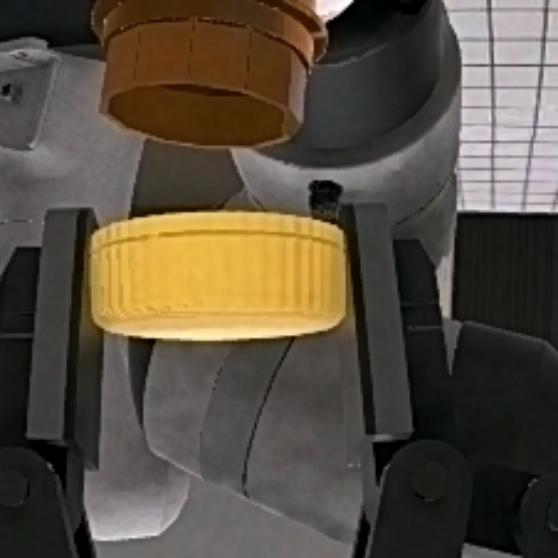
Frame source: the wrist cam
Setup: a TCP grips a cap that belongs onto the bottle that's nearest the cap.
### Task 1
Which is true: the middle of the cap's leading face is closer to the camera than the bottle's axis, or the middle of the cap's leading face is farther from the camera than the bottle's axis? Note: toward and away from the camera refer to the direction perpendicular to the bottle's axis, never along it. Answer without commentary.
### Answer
Closer

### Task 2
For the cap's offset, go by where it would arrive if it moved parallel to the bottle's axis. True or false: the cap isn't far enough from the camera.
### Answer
True

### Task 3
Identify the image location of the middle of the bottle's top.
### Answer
(199, 118)

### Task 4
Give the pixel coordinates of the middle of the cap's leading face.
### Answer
(217, 240)

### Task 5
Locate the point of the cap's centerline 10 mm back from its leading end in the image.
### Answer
(218, 303)

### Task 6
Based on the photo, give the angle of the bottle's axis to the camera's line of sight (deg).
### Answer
72 deg

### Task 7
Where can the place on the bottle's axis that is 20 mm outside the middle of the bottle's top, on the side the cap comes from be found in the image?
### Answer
(185, 236)

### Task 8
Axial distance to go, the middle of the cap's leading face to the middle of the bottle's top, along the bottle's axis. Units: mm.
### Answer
20.8 mm

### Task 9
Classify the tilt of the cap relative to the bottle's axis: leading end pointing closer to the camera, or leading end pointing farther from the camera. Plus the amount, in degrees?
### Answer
Farther, 1 deg

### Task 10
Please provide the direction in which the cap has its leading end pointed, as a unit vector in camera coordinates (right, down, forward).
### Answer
[-0.02, -0.96, 0.27]

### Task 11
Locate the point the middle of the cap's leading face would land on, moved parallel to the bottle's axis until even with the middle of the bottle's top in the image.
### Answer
(230, 114)
